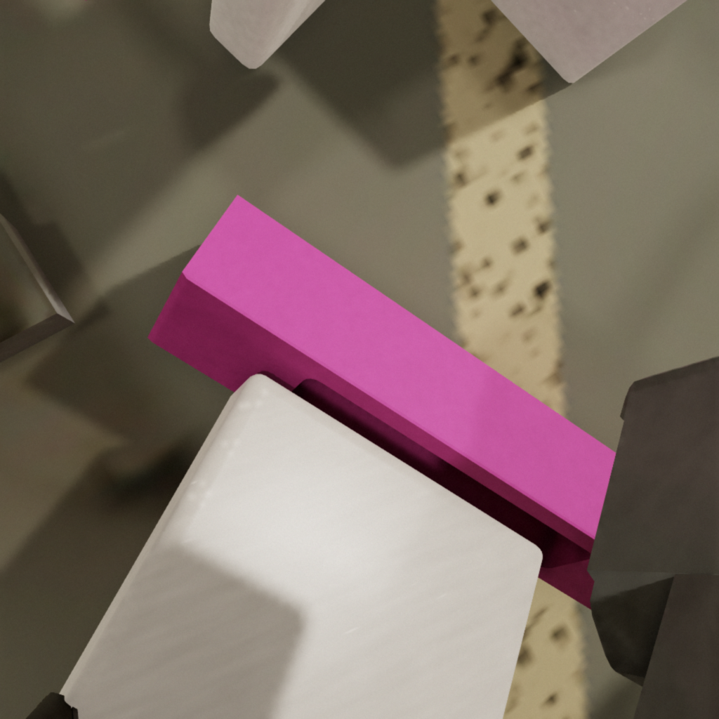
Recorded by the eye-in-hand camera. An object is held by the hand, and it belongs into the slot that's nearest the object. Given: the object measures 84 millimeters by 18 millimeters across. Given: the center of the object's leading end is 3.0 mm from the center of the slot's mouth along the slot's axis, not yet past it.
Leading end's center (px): (393, 470)
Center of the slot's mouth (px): (438, 482)
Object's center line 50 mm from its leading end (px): (309, 682)
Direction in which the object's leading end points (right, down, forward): [0.37, -0.78, 0.51]
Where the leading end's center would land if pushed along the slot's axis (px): (397, 460)
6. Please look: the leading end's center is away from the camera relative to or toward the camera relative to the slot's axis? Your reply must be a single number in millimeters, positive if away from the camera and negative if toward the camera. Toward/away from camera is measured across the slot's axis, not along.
-3.4
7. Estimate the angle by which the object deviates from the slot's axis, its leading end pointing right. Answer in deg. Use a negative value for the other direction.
2
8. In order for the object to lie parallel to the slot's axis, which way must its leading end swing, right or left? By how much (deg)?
Left, 2 deg
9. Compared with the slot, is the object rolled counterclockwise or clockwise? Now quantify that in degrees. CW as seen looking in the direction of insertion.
Clockwise, 1 deg
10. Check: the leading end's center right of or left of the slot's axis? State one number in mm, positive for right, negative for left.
-11.1
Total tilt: 5 deg
